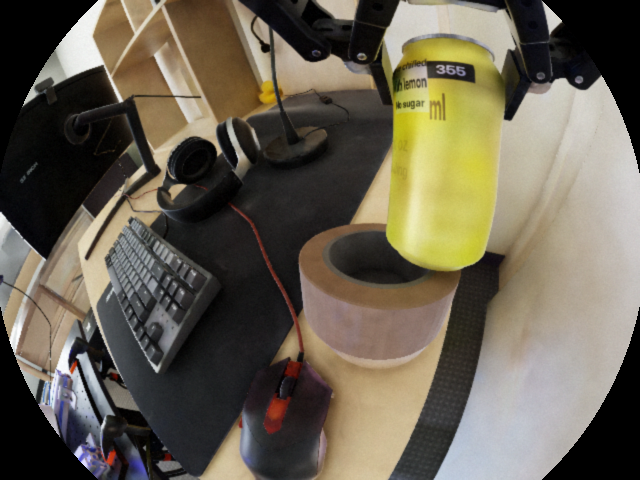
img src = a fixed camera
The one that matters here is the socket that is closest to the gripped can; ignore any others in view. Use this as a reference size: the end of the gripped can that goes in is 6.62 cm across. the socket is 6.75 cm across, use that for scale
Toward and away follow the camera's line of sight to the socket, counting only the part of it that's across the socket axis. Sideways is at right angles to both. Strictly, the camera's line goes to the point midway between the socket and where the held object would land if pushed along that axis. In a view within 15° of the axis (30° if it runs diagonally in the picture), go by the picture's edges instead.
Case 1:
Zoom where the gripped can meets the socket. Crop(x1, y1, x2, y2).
crop(170, 10, 550, 390)
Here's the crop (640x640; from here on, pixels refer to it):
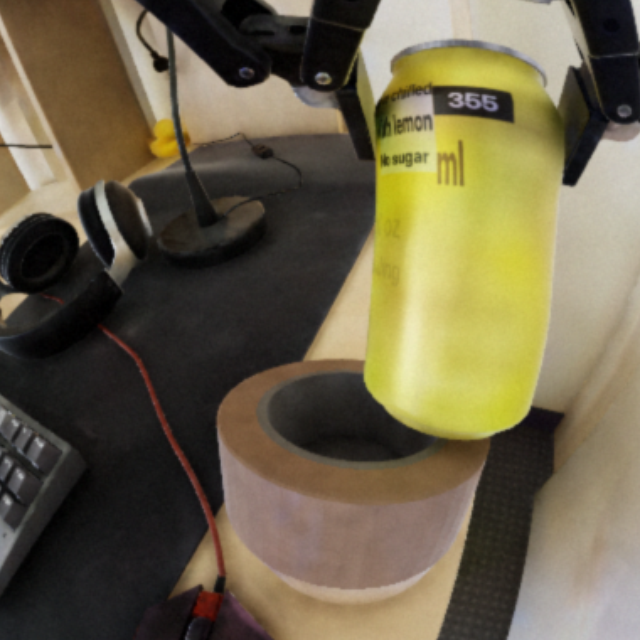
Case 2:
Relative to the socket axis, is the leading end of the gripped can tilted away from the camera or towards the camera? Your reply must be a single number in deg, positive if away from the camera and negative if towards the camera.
-1
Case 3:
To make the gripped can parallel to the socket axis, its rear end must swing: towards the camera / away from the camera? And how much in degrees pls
Towards, 1 degree
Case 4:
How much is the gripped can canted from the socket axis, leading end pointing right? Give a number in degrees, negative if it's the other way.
-1
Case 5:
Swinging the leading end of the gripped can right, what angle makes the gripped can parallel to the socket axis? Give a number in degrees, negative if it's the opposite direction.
1
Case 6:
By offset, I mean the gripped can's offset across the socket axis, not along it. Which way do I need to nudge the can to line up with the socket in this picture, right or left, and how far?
Left, 33.3 mm
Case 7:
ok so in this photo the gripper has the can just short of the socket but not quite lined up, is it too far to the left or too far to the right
too far to the right
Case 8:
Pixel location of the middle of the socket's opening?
x=355, y=408
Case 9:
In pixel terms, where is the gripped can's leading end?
x=443, y=405
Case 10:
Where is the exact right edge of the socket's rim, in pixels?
x=443, y=422
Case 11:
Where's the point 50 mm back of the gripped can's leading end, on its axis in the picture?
x=464, y=274
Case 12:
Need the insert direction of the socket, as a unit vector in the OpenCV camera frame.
[0.04, 0.90, 0.43]
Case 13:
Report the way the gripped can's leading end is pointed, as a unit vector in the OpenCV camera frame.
[0.02, 0.90, 0.43]
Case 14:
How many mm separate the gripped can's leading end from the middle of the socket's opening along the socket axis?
2.2 mm
